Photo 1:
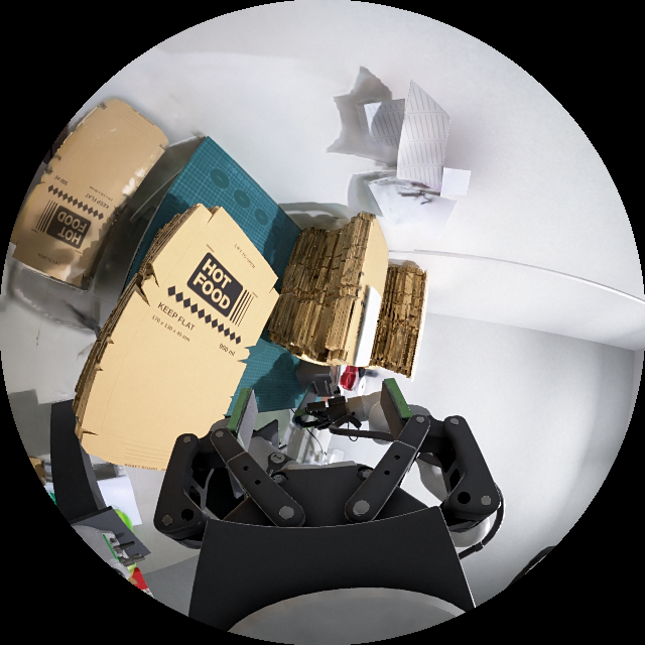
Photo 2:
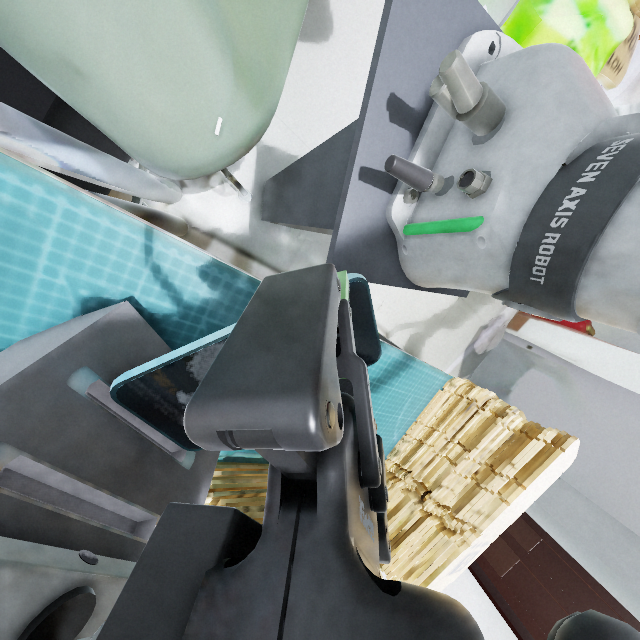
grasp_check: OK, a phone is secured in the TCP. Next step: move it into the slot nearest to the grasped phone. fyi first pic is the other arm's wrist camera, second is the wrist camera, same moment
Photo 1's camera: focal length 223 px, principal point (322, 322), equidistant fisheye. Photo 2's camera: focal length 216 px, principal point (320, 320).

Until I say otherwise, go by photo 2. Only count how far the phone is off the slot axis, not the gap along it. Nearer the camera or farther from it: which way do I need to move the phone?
Nearer the camera.

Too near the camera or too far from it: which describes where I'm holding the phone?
Too far from it.

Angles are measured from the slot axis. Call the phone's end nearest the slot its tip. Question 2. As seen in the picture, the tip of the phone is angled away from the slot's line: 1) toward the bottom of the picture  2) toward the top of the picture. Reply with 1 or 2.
1

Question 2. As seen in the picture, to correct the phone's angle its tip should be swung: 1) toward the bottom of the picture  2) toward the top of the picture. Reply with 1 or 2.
2

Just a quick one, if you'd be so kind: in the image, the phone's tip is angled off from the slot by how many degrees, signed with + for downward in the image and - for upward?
+10.8°

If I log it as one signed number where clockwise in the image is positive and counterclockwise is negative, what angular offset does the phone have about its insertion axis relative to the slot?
-1.9°

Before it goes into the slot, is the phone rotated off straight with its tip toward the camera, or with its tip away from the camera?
It's rotated with its tip toward the camera.

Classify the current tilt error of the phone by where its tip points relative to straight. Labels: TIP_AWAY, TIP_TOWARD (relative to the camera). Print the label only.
TIP_TOWARD
